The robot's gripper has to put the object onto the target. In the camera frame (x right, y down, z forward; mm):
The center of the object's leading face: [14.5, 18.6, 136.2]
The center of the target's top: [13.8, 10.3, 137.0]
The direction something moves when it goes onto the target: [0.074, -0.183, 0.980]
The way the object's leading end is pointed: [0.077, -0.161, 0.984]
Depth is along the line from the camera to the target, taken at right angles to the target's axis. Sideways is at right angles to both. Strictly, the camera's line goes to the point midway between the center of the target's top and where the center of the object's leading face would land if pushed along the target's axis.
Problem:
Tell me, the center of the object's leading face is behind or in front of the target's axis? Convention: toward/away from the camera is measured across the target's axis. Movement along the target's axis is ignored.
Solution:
behind
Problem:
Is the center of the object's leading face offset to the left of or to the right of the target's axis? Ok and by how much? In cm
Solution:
0.0 cm
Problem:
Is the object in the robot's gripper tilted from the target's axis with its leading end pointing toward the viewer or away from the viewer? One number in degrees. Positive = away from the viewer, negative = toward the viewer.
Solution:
1
